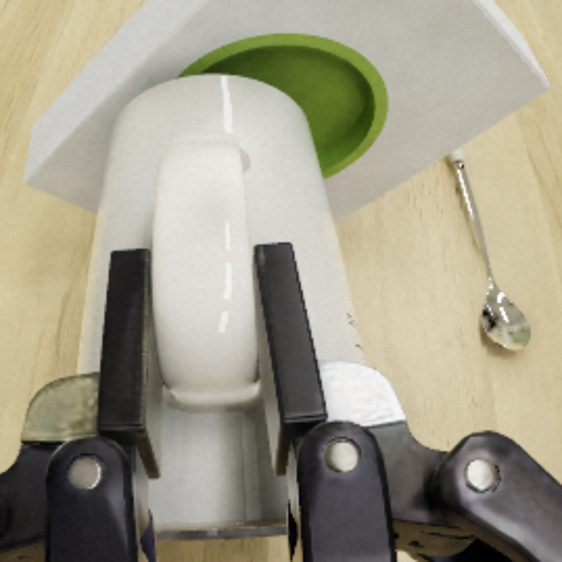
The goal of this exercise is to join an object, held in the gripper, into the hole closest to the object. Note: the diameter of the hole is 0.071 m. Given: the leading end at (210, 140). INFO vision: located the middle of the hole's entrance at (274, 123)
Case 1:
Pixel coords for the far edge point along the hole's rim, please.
(277, 184)
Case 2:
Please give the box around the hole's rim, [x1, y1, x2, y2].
[171, 45, 374, 185]
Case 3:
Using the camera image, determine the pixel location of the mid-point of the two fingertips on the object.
(204, 279)
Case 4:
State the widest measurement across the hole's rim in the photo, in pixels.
206 px
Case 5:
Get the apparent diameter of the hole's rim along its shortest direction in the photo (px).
138 px
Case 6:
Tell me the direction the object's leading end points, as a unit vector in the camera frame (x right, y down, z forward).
[-0.06, -0.80, 0.60]
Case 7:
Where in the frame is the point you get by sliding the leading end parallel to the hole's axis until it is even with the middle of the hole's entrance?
(210, 135)
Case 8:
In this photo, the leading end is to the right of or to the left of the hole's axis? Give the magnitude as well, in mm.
left, 22.5 mm
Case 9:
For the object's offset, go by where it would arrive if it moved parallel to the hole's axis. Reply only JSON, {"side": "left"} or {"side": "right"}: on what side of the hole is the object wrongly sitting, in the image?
{"side": "left"}
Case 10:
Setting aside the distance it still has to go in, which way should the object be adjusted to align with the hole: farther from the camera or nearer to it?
Nearer
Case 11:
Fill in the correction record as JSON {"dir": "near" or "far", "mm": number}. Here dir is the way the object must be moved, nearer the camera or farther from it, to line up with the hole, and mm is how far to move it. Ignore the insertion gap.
{"dir": "near", "mm": 2.3}
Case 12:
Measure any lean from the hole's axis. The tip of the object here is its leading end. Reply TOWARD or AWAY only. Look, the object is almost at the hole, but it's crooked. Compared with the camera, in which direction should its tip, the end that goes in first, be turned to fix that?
AWAY
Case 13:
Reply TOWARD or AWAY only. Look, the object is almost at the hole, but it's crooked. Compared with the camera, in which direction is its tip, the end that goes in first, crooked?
TOWARD
